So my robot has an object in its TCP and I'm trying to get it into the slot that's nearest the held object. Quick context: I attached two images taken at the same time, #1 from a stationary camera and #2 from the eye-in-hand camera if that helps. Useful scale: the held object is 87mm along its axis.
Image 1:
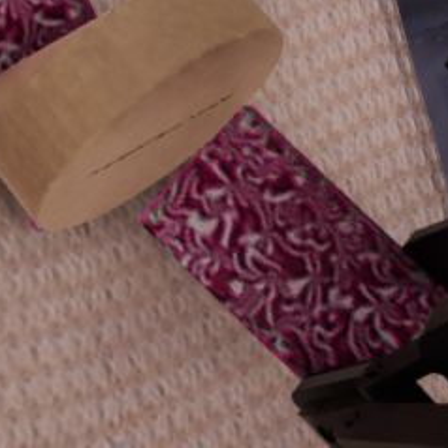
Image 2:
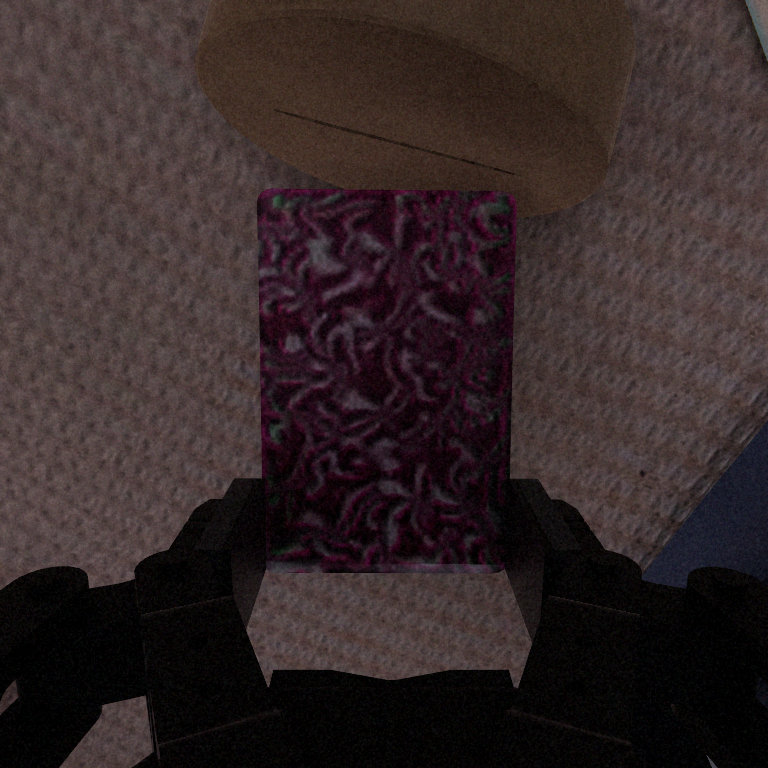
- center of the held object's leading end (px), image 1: [194, 158]
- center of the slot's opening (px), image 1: [163, 134]
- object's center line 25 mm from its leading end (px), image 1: [256, 217]
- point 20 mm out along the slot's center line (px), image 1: [204, 186]
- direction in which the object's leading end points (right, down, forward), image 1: [-0.72, -0.69, 0.00]
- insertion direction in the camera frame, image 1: [-0.60, -0.76, 0.24]
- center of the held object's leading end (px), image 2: [387, 189]
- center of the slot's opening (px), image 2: [398, 143]
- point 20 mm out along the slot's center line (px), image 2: [376, 228]
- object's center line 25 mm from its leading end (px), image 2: [387, 304]
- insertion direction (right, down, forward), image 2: [0.25, -0.97, 0.03]
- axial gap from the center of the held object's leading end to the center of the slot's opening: 12 mm
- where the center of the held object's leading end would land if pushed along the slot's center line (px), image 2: [401, 136]
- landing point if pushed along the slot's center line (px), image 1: [168, 126]
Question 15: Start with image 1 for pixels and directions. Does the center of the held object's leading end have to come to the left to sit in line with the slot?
yes
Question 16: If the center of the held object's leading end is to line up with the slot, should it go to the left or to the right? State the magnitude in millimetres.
3 mm left
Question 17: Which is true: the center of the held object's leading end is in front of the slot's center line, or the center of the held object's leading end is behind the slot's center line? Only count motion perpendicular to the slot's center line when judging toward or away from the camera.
in front
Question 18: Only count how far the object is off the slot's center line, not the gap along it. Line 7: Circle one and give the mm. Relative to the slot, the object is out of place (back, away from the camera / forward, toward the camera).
Forward, toward the camera, 4 mm
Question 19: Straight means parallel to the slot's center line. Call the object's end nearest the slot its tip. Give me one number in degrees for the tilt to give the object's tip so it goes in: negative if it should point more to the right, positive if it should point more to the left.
-7.9°
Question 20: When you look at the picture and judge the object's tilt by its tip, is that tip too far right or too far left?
The tip is too far left.
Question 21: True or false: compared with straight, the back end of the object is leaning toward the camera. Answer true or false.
false
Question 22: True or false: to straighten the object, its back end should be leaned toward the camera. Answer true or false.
true
